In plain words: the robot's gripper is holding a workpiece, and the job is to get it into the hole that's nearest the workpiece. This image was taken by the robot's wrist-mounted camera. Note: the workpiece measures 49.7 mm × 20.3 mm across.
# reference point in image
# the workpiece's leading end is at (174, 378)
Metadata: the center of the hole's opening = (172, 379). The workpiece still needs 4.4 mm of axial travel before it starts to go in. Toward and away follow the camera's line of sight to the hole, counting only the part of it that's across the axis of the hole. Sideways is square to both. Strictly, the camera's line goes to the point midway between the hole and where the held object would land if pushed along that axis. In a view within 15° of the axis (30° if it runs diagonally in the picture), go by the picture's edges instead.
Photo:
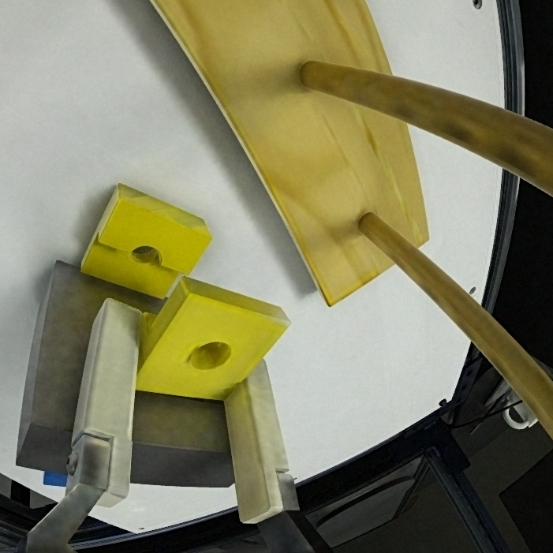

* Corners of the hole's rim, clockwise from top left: (120, 349), (213, 372), (223, 405), (123, 386)
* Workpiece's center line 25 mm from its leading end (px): (202, 340)
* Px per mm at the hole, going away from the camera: 1.4
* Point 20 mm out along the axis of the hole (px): (194, 350)
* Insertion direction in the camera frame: [-0.51, 0.77, 0.39]
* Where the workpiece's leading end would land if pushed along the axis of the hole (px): (169, 384)
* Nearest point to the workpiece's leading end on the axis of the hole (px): (177, 373)

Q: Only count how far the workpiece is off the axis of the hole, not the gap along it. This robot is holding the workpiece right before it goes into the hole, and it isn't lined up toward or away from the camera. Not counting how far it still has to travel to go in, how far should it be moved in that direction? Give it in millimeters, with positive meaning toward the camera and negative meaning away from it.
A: -4.3 mm

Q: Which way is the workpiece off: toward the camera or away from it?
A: Toward the camera, 4.3 mm.

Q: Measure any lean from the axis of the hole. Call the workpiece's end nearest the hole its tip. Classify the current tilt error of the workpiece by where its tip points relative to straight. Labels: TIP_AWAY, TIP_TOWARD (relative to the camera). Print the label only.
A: TIP_TOWARD

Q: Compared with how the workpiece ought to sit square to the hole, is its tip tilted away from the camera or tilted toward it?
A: Toward it

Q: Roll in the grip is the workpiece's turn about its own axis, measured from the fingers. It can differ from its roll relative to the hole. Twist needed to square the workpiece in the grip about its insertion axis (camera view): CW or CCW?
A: CW

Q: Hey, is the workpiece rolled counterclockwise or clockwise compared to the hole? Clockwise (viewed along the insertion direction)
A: Counterclockwise

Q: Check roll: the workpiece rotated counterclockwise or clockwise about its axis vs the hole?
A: Counterclockwise
